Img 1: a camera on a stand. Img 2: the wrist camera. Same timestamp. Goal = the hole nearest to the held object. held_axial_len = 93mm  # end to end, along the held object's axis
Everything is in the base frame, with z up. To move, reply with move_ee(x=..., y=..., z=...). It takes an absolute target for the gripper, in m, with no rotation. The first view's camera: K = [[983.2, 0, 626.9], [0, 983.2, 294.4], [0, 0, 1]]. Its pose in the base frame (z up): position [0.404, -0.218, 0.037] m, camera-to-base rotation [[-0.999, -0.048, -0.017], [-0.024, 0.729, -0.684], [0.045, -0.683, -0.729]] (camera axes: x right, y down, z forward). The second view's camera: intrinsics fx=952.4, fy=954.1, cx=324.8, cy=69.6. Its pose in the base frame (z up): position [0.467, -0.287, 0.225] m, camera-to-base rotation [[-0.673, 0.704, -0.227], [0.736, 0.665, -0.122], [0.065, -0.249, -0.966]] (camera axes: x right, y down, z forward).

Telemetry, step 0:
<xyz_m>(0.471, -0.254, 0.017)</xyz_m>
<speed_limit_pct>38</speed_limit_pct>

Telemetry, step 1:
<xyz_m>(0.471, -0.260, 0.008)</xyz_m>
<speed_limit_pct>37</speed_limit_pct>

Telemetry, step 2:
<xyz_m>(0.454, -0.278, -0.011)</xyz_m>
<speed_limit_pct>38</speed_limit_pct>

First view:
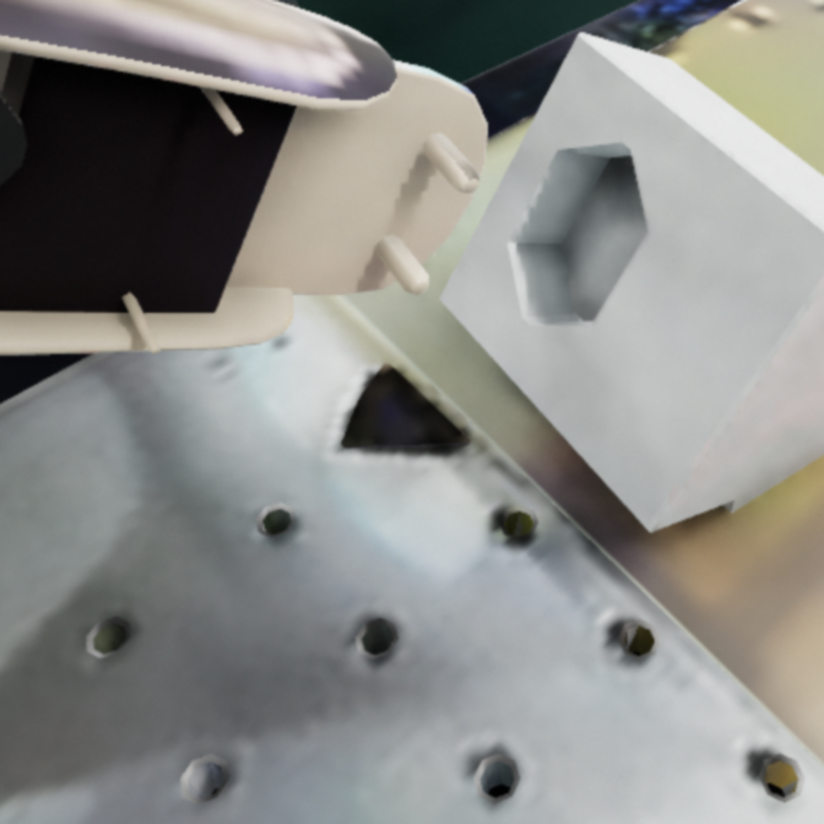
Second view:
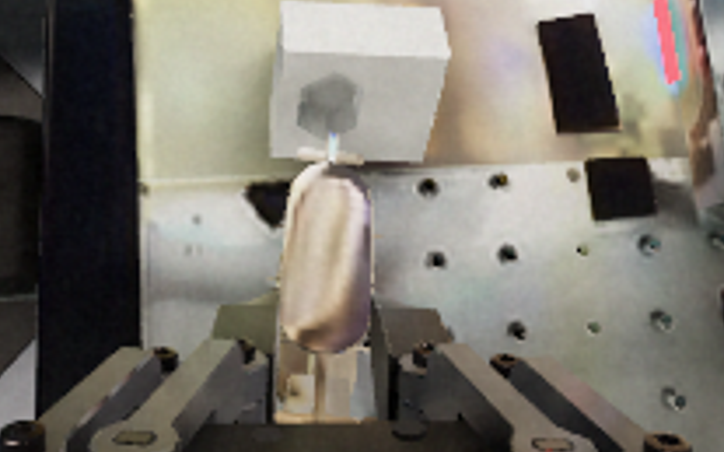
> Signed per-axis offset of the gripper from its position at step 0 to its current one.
(-0.017, -0.024, -0.028)

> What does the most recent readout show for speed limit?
38%

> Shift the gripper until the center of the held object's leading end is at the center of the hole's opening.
move_ee(x=0.442, y=-0.287, z=-0.025)

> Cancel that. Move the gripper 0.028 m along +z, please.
move_ee(x=0.454, y=-0.278, z=0.017)
